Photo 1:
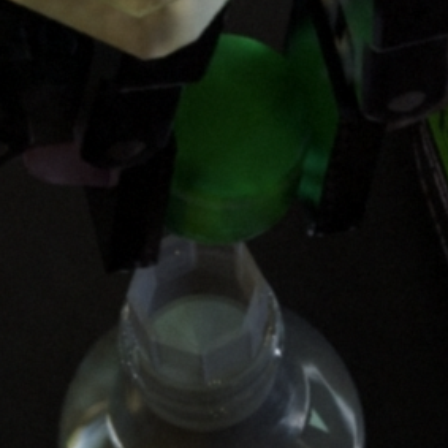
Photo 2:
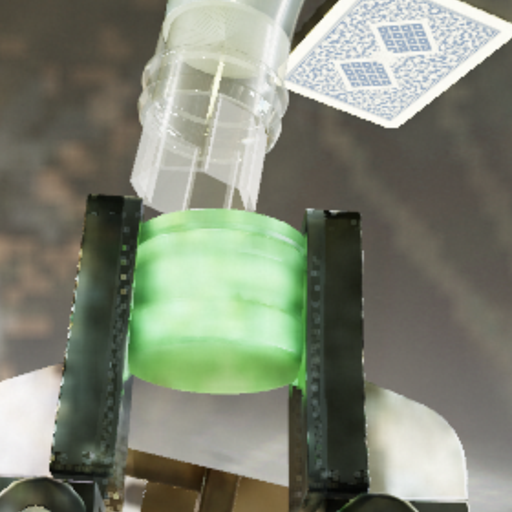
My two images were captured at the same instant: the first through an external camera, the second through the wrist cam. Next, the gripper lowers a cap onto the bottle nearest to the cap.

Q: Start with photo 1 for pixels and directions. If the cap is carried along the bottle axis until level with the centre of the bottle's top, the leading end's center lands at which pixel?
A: [215, 201]
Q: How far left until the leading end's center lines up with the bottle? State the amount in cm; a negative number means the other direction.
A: 0.39
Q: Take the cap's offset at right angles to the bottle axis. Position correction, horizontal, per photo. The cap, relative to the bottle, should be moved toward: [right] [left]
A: Left
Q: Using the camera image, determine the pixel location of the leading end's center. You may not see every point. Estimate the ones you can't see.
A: [212, 166]
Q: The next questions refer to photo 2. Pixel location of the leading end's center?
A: [219, 246]
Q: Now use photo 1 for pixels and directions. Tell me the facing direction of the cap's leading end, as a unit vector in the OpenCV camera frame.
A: [-0.10, 0.42, 0.90]
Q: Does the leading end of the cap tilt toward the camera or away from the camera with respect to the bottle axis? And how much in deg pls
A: toward, 1.4°
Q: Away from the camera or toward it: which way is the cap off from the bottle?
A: away
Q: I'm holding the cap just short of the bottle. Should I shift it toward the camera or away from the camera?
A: I should shift it toward the camera.
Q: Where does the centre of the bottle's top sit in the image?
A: [196, 289]
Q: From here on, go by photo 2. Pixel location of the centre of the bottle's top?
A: [192, 196]
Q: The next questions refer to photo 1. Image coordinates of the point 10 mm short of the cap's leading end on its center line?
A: [219, 135]
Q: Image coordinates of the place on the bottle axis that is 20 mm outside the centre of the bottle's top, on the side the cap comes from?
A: [191, 238]
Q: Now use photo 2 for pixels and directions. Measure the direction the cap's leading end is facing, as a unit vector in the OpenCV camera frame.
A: [0.04, -0.87, 0.50]
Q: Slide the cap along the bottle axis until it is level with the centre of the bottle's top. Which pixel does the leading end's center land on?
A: [234, 164]
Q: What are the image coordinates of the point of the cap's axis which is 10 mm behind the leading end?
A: [216, 314]
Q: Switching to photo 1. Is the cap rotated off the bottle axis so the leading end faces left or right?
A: left
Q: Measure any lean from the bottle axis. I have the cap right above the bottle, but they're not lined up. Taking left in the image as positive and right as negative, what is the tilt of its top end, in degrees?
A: -7.5°
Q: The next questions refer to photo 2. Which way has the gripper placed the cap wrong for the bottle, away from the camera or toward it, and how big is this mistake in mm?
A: Toward the camera, 13.0 mm.
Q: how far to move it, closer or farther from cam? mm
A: farther, 13.0 mm
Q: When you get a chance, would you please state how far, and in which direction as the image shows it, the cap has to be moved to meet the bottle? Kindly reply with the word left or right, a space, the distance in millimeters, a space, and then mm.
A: left 5.3 mm
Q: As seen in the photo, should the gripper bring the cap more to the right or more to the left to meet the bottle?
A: It should bring it more to the left.
